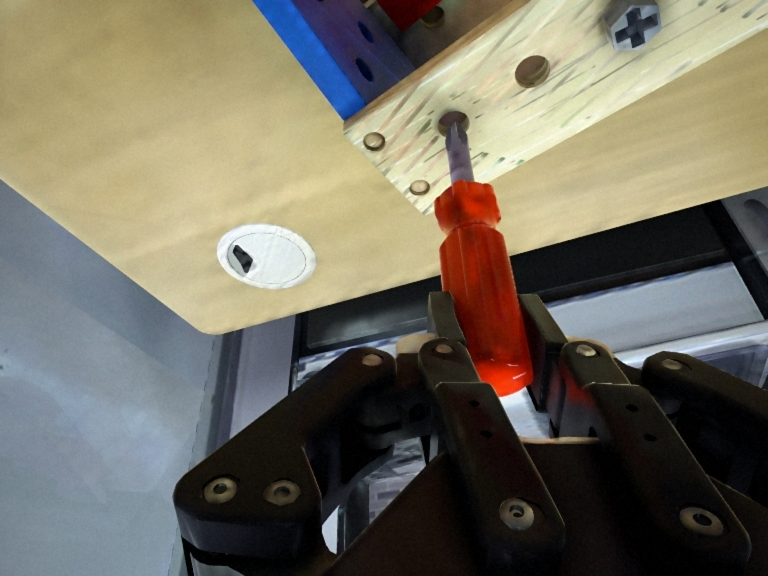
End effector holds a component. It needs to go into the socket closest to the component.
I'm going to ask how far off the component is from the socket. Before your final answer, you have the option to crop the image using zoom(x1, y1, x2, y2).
zoom(400, 100, 500, 200)
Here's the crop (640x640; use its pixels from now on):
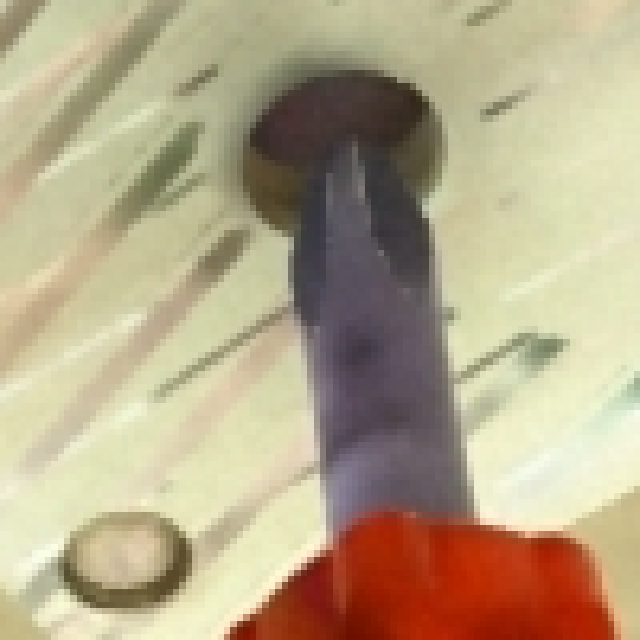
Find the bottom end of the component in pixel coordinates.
(348, 162)
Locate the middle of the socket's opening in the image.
(344, 161)
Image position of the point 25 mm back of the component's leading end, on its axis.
(379, 371)
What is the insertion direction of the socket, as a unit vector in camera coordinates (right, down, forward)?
[-0.02, -0.79, 0.61]
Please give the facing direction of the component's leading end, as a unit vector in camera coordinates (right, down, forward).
[0.01, -0.76, 0.65]
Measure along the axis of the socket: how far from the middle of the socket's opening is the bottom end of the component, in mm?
5 mm
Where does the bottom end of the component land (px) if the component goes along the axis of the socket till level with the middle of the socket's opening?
(341, 120)
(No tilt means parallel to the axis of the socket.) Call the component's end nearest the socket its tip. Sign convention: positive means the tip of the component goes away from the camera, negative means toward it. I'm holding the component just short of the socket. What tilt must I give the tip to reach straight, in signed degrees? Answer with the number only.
-3
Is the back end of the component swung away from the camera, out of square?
No
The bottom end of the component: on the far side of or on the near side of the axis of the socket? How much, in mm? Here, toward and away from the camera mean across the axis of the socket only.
3 mm to the near side
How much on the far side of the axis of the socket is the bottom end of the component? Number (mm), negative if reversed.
-3
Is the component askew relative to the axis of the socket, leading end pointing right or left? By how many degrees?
1° right
